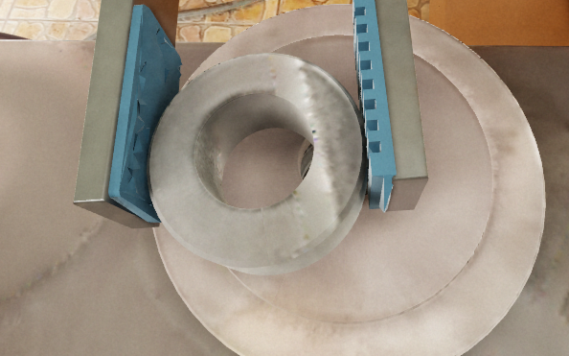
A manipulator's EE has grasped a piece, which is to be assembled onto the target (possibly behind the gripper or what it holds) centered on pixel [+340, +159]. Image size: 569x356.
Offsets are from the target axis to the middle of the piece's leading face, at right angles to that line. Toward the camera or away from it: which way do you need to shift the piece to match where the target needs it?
Away
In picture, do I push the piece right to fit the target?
Yes
